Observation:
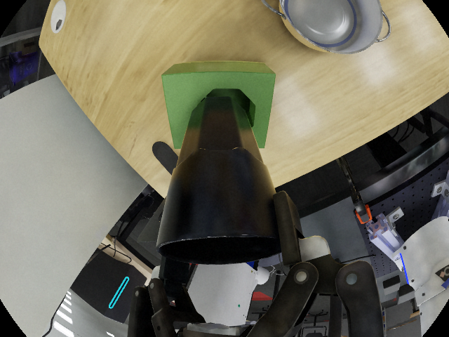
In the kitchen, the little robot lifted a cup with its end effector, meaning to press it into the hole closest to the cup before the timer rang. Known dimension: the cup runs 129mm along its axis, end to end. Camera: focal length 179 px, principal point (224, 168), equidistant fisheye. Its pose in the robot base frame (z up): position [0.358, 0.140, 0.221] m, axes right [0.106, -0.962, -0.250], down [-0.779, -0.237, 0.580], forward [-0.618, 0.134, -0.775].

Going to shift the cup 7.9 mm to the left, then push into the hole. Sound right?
No. That move goes the wrong way. Swing the cup's tail end 7 deg toward the viewer, pivoting on its leading end. Move the cup 7.9 mm to the right. Then slide it straight in.
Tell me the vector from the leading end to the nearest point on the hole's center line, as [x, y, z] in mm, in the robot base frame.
[1.7, -7.5, -2.0]
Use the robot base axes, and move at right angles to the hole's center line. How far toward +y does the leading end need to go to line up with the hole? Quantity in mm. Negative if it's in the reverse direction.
-7.5
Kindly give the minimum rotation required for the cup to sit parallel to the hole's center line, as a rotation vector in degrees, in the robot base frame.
[-3, 6, 2]
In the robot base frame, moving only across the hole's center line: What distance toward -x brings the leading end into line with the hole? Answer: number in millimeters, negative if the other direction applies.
-1.7
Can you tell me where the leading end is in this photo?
(218, 118)
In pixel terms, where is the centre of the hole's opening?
(226, 115)
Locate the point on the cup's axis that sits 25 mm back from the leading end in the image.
(218, 134)
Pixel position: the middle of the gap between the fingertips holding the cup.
(224, 209)
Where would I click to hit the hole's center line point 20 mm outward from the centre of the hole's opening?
(226, 125)
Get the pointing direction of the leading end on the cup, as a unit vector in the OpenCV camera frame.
[-0.05, -0.78, 0.63]
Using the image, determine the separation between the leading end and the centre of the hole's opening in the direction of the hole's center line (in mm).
4.5
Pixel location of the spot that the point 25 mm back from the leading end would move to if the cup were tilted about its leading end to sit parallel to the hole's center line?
(217, 131)
